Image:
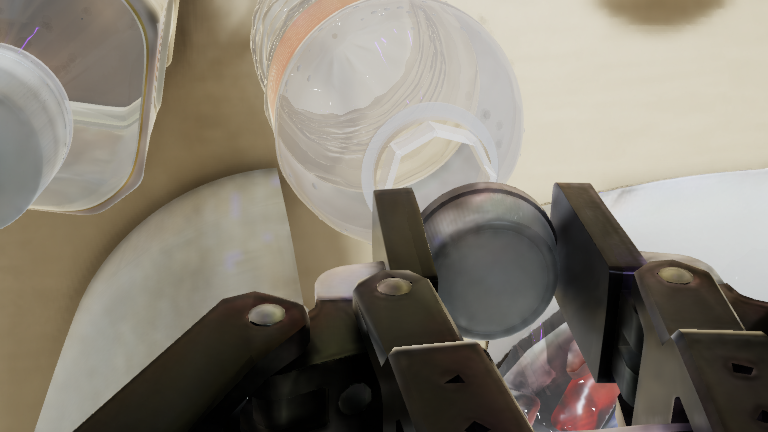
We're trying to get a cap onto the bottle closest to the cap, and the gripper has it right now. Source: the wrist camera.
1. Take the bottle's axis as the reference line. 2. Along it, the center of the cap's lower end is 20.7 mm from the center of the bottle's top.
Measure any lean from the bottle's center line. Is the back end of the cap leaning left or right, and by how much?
Left, 5°
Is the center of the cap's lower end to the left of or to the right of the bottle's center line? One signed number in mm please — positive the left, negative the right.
-3
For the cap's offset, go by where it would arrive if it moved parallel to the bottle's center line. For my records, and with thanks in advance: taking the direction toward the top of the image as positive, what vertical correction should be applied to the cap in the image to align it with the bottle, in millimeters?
+7 mm
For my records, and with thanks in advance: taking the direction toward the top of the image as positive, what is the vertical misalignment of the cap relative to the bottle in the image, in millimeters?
-7 mm
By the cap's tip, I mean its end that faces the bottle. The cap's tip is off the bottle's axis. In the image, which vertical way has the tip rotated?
Up
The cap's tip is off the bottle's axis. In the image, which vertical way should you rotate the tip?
Down
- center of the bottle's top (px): [440, 185]
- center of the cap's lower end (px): [480, 253]
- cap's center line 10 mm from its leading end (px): [490, 278]
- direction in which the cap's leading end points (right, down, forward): [-0.08, -0.42, 0.91]
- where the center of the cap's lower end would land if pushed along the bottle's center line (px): [454, 216]
